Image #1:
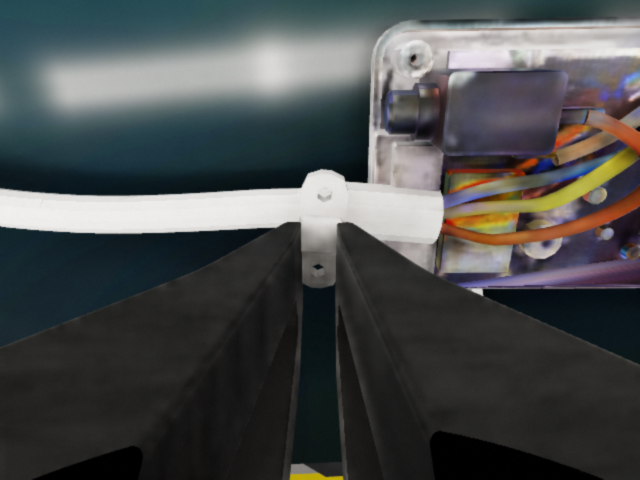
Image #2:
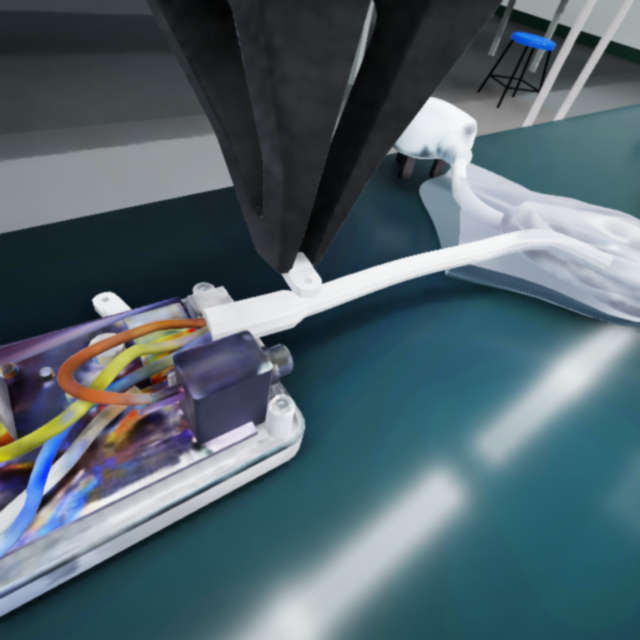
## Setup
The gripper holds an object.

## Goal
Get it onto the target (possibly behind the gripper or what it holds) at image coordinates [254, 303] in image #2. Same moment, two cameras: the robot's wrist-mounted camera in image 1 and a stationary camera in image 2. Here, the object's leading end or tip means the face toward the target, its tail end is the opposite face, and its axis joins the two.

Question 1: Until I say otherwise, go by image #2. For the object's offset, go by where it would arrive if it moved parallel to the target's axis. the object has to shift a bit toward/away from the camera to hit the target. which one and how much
toward, 3.6 mm
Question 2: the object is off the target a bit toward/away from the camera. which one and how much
away, 3.6 mm
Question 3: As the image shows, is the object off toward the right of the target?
Yes
